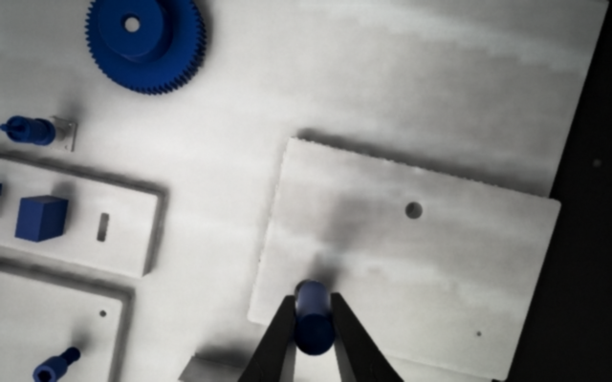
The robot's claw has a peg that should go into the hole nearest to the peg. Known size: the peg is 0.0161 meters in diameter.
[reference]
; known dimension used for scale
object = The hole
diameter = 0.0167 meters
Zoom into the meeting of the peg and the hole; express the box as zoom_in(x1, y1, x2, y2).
zoom_in(220, 230, 370, 380)
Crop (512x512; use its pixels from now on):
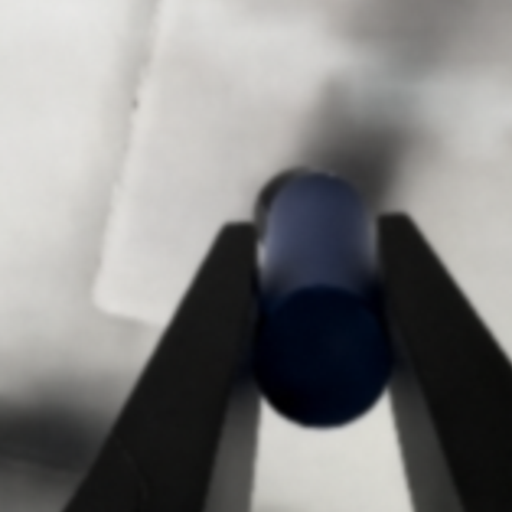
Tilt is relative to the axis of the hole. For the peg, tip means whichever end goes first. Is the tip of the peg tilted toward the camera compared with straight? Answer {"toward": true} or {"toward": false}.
{"toward": false}
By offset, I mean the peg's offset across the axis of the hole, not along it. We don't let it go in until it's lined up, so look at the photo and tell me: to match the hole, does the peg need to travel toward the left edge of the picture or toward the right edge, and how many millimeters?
Toward the left edge, 2.0 mm
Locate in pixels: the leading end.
[318, 222]
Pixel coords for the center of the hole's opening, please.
[306, 217]
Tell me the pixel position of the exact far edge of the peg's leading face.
[318, 273]
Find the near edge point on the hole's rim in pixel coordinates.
[306, 166]
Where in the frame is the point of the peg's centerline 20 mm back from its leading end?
[319, 267]
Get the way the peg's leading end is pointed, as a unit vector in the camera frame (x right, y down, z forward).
[0.02, 0.03, 1.00]
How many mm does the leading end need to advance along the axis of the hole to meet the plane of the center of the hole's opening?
2.5 mm
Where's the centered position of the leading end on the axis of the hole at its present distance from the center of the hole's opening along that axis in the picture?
[305, 224]
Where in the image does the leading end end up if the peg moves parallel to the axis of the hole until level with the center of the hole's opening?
[318, 216]
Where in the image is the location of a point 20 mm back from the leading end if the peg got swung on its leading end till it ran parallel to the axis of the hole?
[319, 283]
